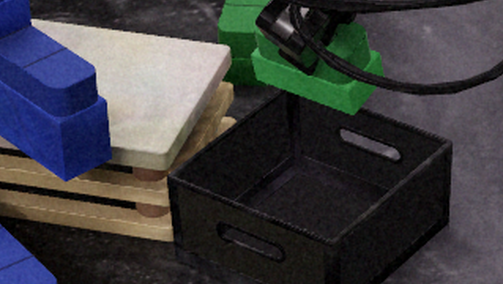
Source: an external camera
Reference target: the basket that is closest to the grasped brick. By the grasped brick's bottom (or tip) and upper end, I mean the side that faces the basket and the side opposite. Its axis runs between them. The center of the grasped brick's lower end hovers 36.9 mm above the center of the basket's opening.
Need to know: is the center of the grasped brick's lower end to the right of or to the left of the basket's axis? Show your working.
Bottom at [320, 78], basket at [311, 158]
Gap along the axis ≈ 36.9 mm
Pushed straight in, it lands at [322, 136]
Its miss has a component of 12.1 px to the right
Scale that way ≈ 1.88 px/mm
Offset = 12.1 / 1.88 = 6.4 mm
Answer: right

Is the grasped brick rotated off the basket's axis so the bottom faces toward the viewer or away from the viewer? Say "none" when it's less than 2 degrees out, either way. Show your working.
If it were straight, the grasped brick would be seen about 57° from end-on
It's seen about 45° from end-on
Its upper end leans 57 - 45 = 12° toward the viewer, so its bottom points away from the viewer
Answer: away

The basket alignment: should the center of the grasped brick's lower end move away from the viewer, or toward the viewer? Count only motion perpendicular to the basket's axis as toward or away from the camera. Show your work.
Bottom at [320, 78], basket at [311, 158]
Gap along the axis ≈ 36.9 mm
Pushed straight in, it lands at [322, 136]
Its miss has a component of 22.0 px away from the viewer
Scale that way ≈ 1.07 px/mm
Offset = 22.0 / 1.07 = 20.6 mm
Answer: toward

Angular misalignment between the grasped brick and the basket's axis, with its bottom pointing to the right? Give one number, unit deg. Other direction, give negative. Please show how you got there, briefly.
Bottom at [320, 78]
10 mm back along its center line: [317, 65]
If it were straight, that would be at [319, 62]
The difference has a component of 2.5 px to the left
At about 1.9 px/mm, that's 2.5 / 1.9 = 1.3 mm
Its upper end leans asin(1.3 / 10) = 7° that way, so its bottom points to the right
Answer: 7

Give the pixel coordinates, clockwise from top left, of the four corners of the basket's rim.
[172, 175], [291, 83], [447, 141], [333, 241]

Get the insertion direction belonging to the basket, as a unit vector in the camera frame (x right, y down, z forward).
[0.02, 0.83, 0.56]

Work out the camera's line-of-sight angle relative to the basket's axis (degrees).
55 degrees

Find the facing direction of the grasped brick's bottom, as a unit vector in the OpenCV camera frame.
[0.14, 0.69, 0.71]

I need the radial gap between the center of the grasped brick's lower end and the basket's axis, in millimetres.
21.5 mm
